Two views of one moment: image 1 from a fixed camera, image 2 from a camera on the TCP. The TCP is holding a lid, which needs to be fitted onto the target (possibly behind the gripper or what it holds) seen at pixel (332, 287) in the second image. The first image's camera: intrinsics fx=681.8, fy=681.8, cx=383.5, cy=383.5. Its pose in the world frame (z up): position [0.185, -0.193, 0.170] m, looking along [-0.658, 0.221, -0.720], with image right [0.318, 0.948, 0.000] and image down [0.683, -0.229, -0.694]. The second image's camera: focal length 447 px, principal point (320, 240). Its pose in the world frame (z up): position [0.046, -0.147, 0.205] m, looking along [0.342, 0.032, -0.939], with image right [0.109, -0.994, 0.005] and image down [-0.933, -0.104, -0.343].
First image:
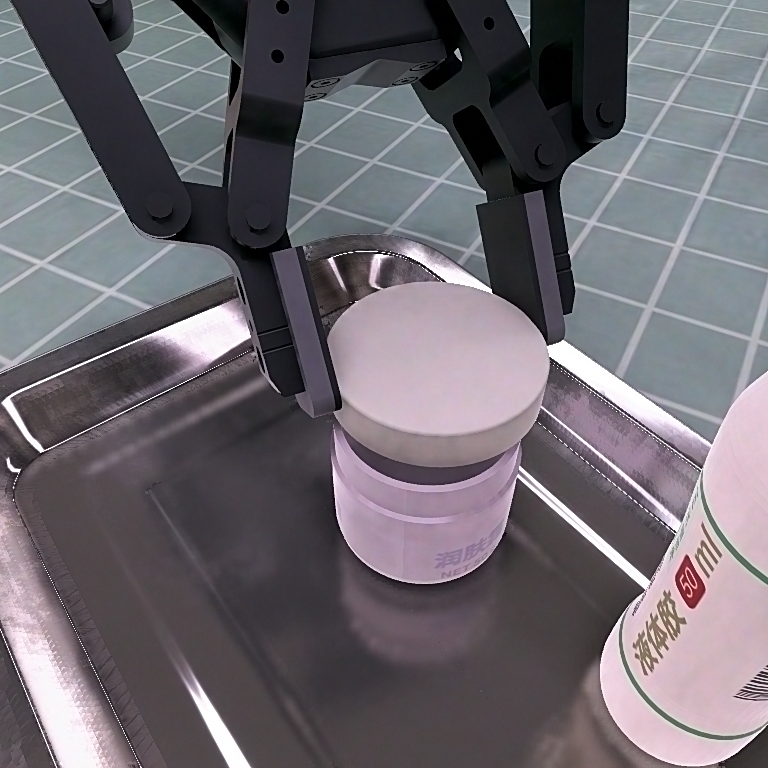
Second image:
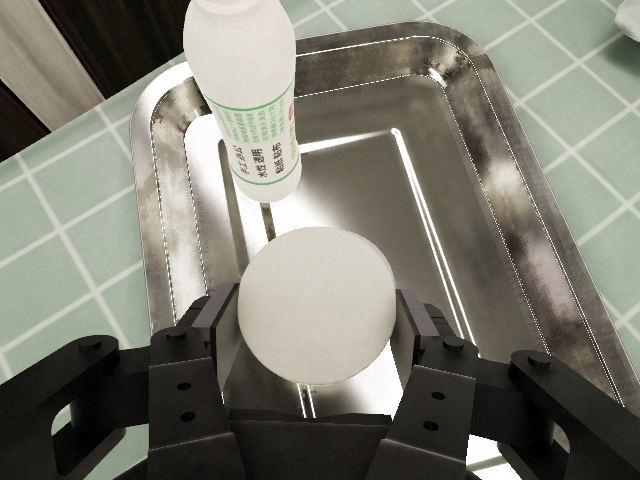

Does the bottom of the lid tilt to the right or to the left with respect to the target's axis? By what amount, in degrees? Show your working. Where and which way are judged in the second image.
Bottom at (317, 307)
10 mm back along its center line: (316, 301)
If it were straight, that would be at (317, 301)
The difference has a component of 0.1 px to the left
At about 3.02 px/mm, that's 0.1 / 3.02 = 0.0 mm
Its rear end leans asin(0.0 / 10) = 0° that way
So: 0°
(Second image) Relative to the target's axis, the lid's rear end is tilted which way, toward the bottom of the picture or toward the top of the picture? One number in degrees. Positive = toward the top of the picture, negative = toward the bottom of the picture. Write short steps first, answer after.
Bottom at (317, 307)
10 mm back along its center line: (316, 301)
If it were straight, that would be at (317, 301)
The difference has a component of 0.3 px toward the bottom of the picture
At about 2.98 px/mm, that's 0.3 / 2.98 = 0.1 mm
Its rear end leans asin(0.1 / 10) = 1° that way, so its bottom points toward the top of the picture
So: -1
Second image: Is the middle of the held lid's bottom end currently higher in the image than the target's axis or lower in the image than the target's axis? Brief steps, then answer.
Bottom at (317, 307), target at (332, 287)
Gap along the axis ≈ 1.2 mm
Pushed straight on, it lands at (317, 307)
Its miss has a component of 20.7 px toward the bottom of the picture
Scale that way ≈ 2.75 px/mm
Offset = 20.7 / 2.75 = 7.5 mm
So: lower
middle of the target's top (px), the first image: (427, 413)
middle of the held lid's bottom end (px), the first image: (434, 382)
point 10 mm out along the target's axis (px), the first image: (429, 384)
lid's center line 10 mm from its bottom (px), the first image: (436, 352)
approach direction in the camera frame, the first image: [0.00, 0.69, 0.72]
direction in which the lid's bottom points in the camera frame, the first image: [0.00, 0.70, 0.71]
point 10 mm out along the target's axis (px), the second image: (333, 280)
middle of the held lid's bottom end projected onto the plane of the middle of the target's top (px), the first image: (433, 386)
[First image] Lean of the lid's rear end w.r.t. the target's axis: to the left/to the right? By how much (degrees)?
0°
